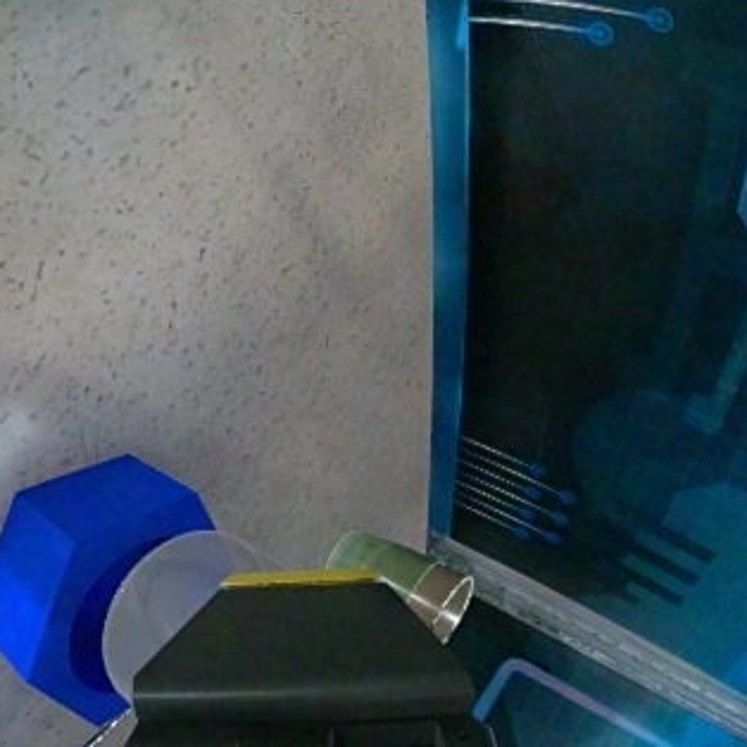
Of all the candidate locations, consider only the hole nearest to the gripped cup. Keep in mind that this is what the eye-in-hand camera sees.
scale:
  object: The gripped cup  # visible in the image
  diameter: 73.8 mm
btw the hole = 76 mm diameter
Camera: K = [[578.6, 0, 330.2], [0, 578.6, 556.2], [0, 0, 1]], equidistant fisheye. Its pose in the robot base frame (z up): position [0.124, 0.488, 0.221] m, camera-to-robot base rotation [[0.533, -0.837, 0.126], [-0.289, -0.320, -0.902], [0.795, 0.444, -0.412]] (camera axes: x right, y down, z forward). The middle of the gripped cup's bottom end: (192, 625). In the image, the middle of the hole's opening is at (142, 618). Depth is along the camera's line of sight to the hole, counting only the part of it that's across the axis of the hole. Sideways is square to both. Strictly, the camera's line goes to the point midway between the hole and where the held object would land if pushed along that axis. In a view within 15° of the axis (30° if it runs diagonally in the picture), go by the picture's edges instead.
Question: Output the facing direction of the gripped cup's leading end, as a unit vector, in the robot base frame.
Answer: [-0.02, -0.26, -0.97]
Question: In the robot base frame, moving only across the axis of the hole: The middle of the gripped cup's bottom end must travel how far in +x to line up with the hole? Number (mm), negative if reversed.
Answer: -12.3
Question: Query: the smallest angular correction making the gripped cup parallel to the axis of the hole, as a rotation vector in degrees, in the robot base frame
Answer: [15, -1, 0]
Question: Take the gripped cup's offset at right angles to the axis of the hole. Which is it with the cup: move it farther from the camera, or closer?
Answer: Move it farther from the camera, 16.4 mm.
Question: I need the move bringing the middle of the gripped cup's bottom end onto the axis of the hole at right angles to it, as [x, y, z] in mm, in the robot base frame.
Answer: [-12.3, -14.8, 0.0]
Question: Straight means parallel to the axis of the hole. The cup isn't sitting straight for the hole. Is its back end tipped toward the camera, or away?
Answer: Toward
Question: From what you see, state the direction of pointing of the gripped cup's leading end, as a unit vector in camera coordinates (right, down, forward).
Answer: [-0.70, -0.33, 0.63]
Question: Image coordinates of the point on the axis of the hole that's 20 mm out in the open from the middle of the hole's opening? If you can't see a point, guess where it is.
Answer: (174, 643)
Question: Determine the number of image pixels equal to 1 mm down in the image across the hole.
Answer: 2.4
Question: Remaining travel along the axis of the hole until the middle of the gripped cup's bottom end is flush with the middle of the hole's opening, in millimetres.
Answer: 31.9 mm
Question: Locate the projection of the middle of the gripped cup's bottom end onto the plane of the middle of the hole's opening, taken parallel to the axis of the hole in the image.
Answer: (138, 584)
